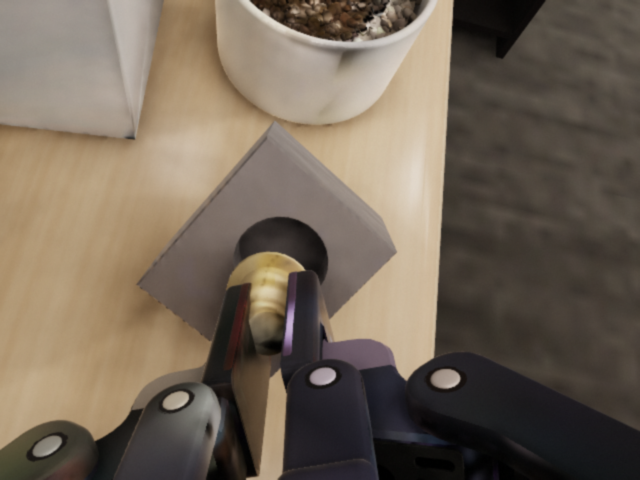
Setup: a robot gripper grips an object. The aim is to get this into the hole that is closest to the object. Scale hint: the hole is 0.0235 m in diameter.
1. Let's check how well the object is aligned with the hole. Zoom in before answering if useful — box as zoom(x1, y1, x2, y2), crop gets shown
zoom(120, 210, 360, 450)
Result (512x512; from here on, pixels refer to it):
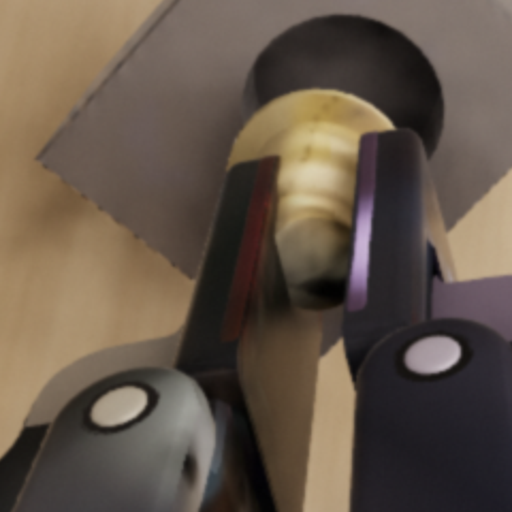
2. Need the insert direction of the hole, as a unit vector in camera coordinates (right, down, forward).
[-0.02, -0.31, 0.95]
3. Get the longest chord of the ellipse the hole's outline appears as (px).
202 px
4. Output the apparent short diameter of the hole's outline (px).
188 px
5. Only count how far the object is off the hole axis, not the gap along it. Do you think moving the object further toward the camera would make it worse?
No
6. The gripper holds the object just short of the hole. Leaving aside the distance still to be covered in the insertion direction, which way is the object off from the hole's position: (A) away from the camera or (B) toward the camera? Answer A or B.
A
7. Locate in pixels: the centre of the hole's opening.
(343, 111)
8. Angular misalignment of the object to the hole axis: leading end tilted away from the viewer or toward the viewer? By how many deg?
Away, 1 deg
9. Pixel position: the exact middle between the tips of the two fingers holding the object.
(343, 229)
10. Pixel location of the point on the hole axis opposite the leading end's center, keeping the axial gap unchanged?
(341, 123)
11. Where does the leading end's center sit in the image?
(319, 176)
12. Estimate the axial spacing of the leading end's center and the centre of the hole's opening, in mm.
4 mm
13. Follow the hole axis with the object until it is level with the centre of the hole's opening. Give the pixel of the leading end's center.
(321, 162)
